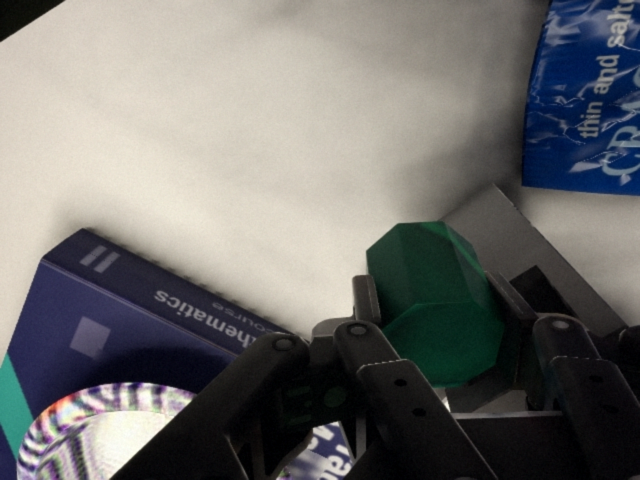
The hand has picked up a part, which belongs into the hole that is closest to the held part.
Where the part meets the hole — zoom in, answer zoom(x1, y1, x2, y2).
zoom(290, 130, 640, 480)
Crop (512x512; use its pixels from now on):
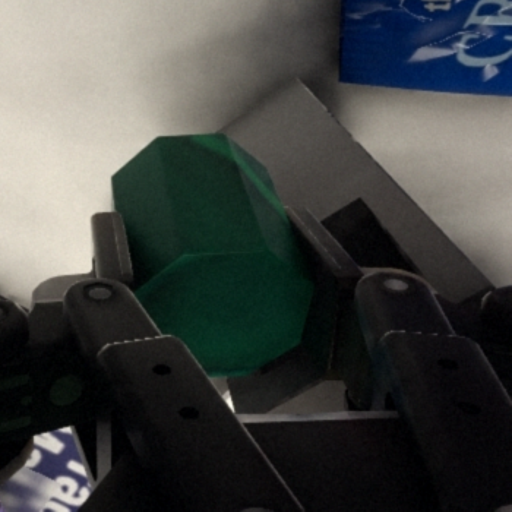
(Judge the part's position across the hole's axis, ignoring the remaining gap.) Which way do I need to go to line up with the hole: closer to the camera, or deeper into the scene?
Deeper into the scene.
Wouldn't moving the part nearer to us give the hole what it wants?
No
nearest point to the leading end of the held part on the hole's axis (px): x=294, y=251
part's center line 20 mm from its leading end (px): x=196, y=248
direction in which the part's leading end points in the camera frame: [0.76, 0.53, 0.38]
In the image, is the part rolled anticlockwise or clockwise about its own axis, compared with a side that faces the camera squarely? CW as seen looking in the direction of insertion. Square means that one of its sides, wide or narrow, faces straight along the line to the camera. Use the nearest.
clockwise
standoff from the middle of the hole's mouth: 9.4 mm
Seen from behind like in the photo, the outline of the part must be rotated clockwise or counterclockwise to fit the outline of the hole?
counterclockwise
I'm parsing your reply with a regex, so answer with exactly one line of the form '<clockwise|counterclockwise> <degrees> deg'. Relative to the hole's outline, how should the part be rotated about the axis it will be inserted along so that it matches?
counterclockwise 7.1 deg
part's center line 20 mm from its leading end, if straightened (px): x=205, y=229
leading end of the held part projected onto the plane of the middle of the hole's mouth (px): x=277, y=318
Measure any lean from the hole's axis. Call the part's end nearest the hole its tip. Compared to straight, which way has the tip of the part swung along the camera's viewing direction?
Away from the camera
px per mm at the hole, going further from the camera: 2.5
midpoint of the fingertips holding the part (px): x=195, y=245
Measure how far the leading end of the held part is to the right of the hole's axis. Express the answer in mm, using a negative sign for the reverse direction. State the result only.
-12.7
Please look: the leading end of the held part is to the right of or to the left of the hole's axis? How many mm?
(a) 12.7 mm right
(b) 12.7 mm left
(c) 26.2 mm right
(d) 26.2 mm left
b
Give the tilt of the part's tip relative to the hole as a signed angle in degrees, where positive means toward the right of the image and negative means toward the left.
+11.9°
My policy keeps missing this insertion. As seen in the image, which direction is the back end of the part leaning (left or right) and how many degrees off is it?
Left, 11.9 degrees
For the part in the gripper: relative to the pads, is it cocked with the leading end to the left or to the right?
right
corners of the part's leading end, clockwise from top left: x=209, y=254, x=265, y=212, x=312, y=336, x=242, y=380
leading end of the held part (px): x=254, y=290
